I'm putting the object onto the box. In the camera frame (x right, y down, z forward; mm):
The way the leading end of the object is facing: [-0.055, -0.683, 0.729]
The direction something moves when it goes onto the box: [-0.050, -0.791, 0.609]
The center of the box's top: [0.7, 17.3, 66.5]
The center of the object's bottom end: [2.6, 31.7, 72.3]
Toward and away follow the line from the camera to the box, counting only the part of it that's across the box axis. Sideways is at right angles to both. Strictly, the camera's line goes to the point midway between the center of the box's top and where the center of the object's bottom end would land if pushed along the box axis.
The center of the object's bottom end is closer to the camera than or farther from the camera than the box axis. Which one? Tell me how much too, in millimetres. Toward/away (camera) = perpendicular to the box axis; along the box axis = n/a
Farther, 13.4 mm
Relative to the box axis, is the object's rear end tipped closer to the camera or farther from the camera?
Closer
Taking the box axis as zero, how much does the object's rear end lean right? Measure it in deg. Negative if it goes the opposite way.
1
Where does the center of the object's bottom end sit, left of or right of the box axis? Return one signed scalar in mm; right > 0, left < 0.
0.9
